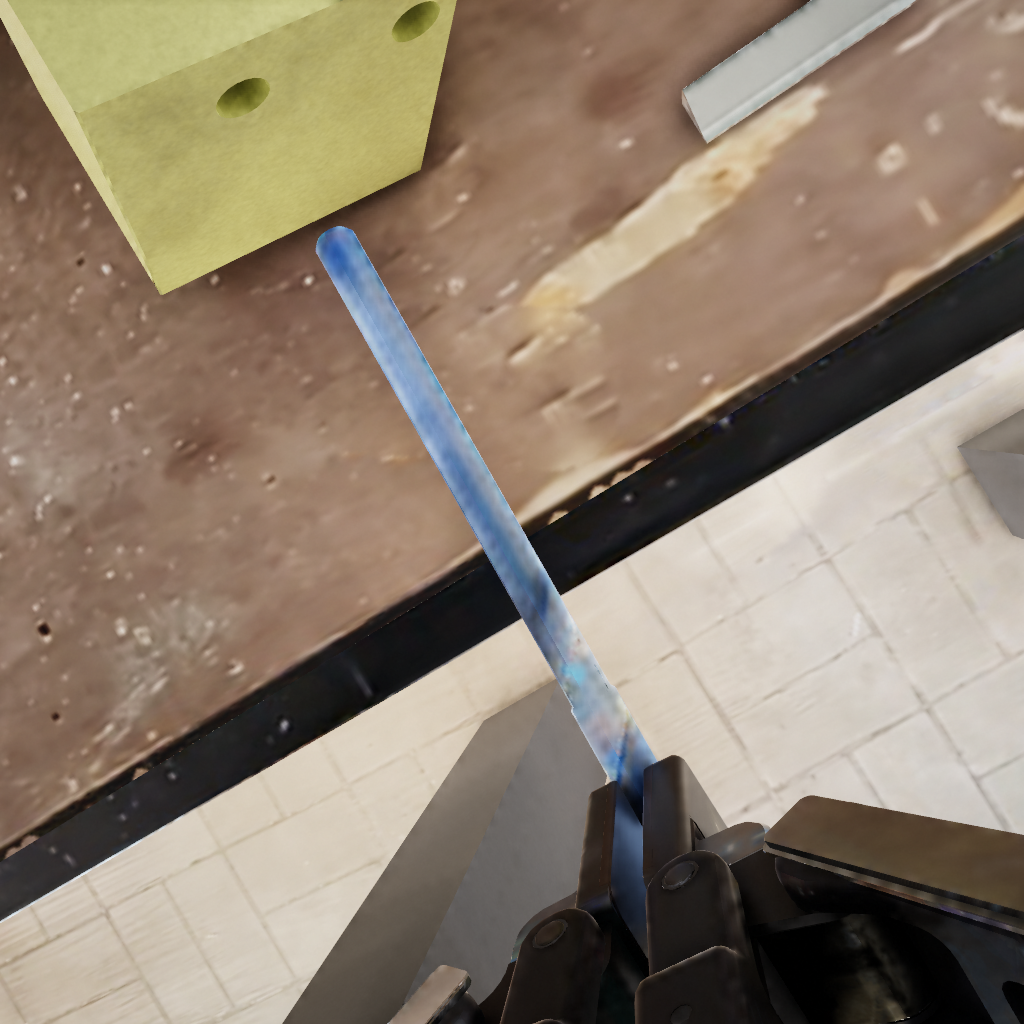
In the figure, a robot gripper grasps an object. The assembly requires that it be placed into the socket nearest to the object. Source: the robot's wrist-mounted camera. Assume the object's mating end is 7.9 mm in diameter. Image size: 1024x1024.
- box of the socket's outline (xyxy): [215, 77, 269, 118]

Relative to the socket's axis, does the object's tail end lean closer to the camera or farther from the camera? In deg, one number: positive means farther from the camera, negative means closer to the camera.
-3

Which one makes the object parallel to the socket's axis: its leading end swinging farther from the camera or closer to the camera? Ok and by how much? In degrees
3 degrees closer
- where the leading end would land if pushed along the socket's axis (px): (242, 87)
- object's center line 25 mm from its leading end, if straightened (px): (400, 350)

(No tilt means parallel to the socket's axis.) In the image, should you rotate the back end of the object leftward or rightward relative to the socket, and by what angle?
Rightward, 2°
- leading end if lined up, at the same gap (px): (330, 243)
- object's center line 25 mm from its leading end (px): (396, 350)
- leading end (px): (331, 235)

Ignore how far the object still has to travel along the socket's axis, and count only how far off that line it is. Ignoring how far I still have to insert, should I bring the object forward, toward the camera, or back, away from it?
I should bring it back.

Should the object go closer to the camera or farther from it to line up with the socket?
Farther
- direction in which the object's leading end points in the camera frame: [-0.49, -0.87, 0.06]
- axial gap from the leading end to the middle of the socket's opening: 32 mm
